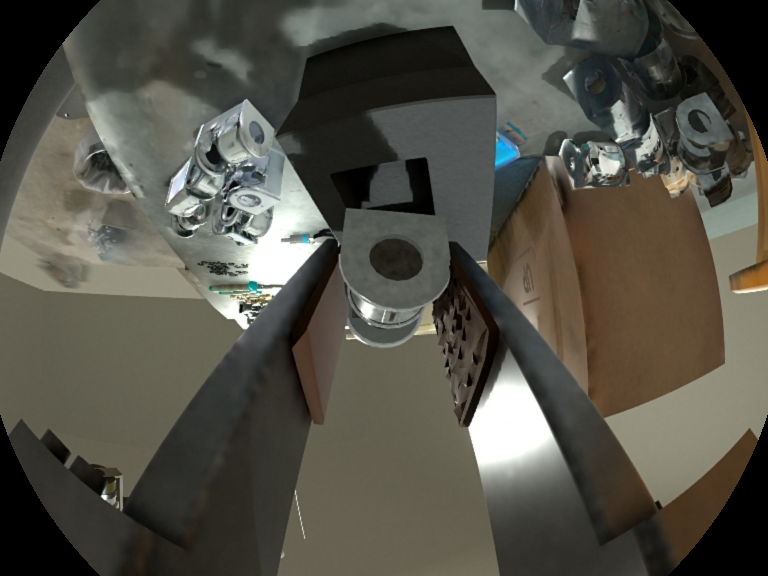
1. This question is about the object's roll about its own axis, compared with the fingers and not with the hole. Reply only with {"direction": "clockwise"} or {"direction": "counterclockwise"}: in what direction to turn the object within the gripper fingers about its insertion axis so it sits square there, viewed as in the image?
{"direction": "counterclockwise"}

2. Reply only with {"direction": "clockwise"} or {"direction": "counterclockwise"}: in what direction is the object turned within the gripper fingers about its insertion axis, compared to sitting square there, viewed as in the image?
{"direction": "clockwise"}

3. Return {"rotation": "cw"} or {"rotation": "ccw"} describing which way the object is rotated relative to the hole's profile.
{"rotation": "cw"}
